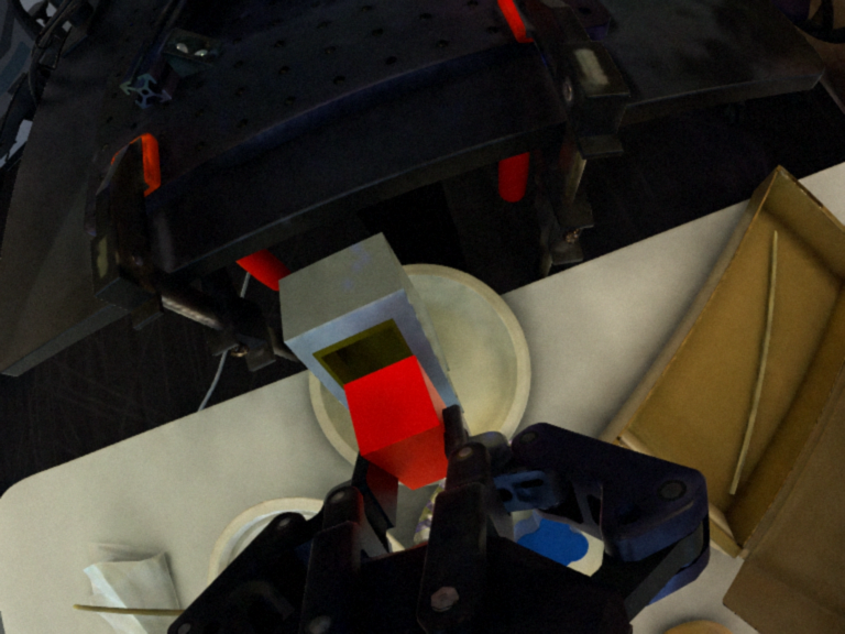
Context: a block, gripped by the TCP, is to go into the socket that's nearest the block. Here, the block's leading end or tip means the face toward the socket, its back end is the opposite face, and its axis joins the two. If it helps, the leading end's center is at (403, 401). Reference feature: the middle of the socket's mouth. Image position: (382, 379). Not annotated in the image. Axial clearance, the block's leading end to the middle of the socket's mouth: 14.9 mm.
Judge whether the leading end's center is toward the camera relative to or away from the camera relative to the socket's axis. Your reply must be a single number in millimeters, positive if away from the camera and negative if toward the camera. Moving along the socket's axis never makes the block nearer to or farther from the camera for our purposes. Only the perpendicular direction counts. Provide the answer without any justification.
-2.2

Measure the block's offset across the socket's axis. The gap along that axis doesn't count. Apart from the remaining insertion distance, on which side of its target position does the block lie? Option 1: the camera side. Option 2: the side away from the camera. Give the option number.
1

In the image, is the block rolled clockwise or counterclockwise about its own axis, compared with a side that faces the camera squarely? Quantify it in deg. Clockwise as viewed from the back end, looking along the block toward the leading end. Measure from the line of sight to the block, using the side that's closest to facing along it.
counterclockwise, 10 degrees

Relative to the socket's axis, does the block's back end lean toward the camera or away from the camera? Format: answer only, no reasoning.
away

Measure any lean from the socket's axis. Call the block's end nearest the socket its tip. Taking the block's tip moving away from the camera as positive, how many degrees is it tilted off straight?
-4°

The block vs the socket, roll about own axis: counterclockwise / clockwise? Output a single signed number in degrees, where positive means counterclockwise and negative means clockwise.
+1

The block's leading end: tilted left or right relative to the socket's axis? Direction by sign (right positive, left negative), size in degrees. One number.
0
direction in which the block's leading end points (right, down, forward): [-0.30, -0.74, 0.61]
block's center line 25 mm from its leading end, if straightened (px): (420, 452)
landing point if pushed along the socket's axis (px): (394, 373)
